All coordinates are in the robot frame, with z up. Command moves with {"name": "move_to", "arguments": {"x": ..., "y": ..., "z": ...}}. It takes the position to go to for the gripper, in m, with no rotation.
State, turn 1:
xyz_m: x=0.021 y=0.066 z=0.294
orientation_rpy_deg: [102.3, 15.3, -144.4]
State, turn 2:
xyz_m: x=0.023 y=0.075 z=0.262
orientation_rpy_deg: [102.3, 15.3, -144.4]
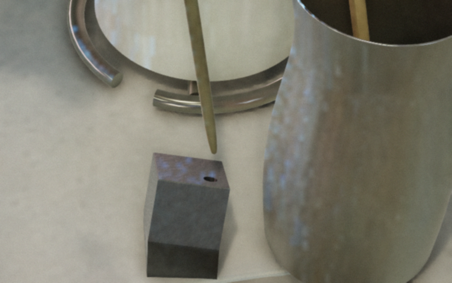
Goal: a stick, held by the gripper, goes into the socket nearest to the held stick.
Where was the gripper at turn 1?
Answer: x=0.021 y=0.066 z=0.294
